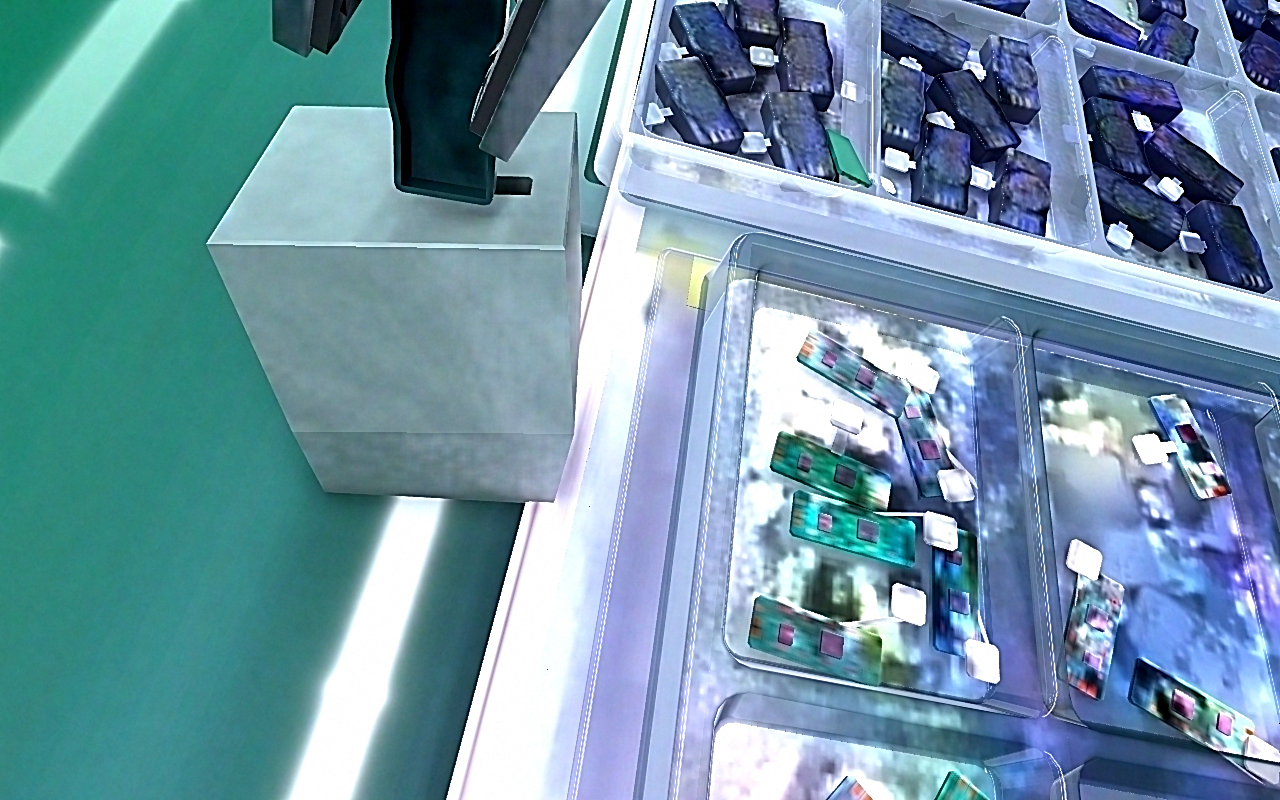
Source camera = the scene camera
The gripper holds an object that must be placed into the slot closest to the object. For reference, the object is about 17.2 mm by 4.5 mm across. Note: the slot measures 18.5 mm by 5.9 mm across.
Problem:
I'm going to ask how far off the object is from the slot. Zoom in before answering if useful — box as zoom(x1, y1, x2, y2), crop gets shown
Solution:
zoom(250, 0, 680, 430)
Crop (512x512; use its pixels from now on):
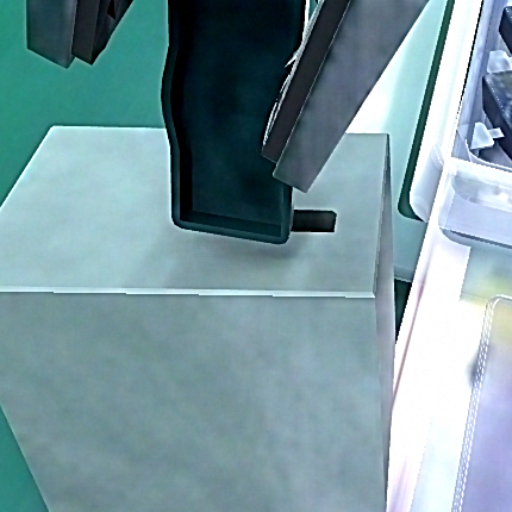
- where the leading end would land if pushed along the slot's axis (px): [237, 253]
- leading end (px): [233, 229]
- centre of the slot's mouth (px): [270, 220]
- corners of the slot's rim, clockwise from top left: [209, 208], [337, 210], [333, 232], [201, 230]
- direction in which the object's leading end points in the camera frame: [-0.19, 0.75, 0.63]
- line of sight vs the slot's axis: 59.3 degrees
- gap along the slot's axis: 4 mm
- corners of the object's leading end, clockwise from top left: [179, 212], [292, 231], [288, 246], [171, 227]
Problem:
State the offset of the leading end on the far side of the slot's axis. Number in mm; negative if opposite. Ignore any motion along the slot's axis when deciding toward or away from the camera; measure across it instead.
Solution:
-8
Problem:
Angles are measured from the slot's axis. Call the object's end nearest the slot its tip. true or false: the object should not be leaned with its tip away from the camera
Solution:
false
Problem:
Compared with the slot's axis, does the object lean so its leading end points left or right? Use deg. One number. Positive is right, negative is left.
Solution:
-10.4
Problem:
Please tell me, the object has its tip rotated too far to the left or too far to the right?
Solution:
Too far to the left.
